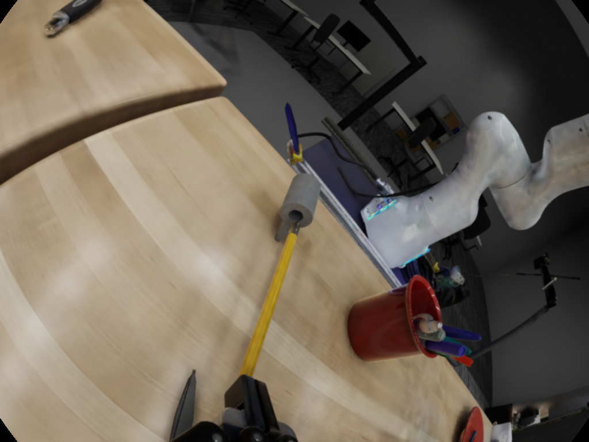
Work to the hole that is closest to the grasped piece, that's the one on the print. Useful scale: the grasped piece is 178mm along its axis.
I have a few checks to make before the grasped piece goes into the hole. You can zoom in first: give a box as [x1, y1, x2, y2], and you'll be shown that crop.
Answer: [250, 160, 350, 260]
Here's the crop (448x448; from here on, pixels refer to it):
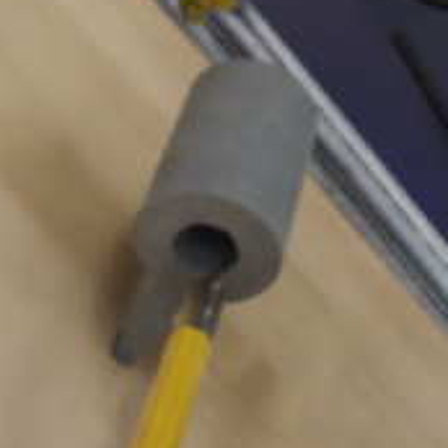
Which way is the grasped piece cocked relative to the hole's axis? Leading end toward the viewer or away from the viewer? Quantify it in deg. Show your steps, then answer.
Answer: Leading end at [210, 285]
30 mm back along its center line: [169, 404]
If it were straight, that would be at [171, 406]
The difference has a component of 2.1 px toward the viewer
At about 3.48 px/mm, that's 2.1 / 3.48 = 0.6 mm
Its tail end leans asin(0.6 / 30) = 1° that way, so its leading end points away from the viewer
Final answer: Away, 1 deg
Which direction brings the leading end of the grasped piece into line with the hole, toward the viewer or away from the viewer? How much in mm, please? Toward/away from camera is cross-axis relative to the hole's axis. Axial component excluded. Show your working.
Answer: Leading end at [210, 285], hole at [206, 249]
Gap along the axis ≈ 6.4 mm
Pushed straight in, it lands at [217, 262]
Its miss has a component of 8.3 px away from the viewer
Scale that way ≈ 3.65 px/mm
Offset = 8.3 / 3.65 = 2.3 mm
Final answer: Toward, 2.3 mm
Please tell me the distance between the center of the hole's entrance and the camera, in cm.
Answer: 21.0 cm
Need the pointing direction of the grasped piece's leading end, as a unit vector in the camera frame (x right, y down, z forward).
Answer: [0.23, -0.67, 0.71]
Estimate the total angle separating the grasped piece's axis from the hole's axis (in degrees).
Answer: 1 deg
